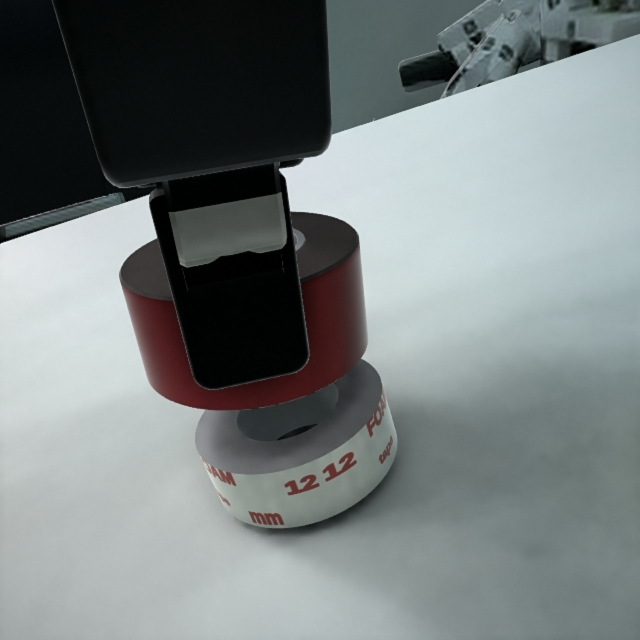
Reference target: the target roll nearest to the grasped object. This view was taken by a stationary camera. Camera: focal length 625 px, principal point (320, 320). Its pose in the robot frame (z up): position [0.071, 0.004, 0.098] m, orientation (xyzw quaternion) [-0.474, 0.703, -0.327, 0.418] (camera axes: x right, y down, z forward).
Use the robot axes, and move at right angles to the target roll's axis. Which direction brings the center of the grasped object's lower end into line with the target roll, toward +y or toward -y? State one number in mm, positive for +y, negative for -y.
-1.8

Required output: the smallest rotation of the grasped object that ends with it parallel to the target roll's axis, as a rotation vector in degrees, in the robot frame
[-9, 1, 0]
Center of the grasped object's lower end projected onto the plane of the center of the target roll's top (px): (275, 390)

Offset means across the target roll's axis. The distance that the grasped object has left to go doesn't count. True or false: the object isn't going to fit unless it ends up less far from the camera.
True

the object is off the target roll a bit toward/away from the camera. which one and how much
away, 8.8 mm
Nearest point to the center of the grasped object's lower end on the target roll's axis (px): (270, 360)
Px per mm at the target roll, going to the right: 4.3
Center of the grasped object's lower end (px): (258, 346)
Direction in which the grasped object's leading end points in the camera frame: [0.11, 0.89, 0.44]

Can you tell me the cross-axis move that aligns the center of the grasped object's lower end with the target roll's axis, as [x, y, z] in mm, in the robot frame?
[-8.7, -1.8, 0.0]
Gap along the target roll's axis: 12.9 mm

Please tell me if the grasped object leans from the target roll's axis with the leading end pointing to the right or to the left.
Left

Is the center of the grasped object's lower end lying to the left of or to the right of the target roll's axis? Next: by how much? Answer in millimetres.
1.5 mm left
